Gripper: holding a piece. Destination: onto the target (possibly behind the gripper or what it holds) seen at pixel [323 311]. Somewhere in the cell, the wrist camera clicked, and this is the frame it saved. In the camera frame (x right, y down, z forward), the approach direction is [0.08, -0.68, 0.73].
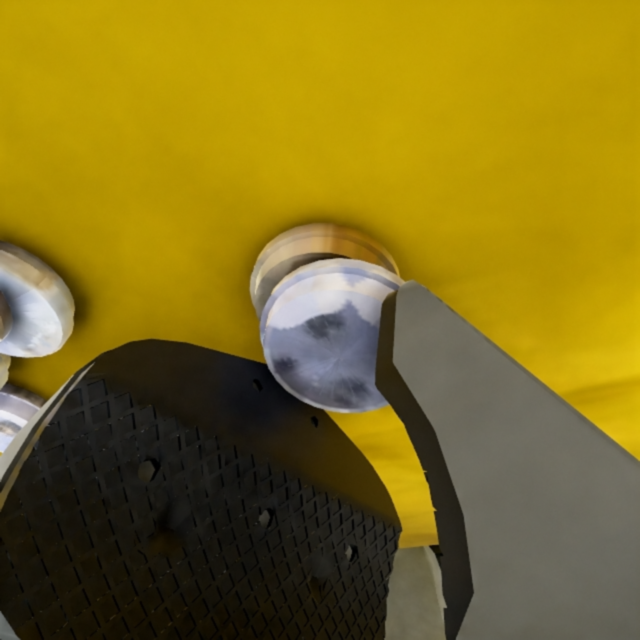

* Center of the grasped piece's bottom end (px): (345, 331)
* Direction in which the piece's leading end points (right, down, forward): [0.16, -0.57, 0.80]
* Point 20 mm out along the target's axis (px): (311, 411)
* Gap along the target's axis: 4.6 mm
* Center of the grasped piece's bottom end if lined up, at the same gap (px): (321, 330)
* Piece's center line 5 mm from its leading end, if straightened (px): (343, 354)
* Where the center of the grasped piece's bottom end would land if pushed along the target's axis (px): (346, 311)
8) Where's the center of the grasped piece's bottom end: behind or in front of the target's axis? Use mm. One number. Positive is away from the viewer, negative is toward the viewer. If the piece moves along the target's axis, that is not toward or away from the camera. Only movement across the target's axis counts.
-0.4
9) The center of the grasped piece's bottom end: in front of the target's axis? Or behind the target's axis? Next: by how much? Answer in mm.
0.4 mm in front
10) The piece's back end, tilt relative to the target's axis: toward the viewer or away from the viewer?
Toward
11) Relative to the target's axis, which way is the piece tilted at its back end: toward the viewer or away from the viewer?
Toward
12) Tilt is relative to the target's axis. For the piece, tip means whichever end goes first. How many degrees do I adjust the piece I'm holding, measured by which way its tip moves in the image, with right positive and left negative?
-5°
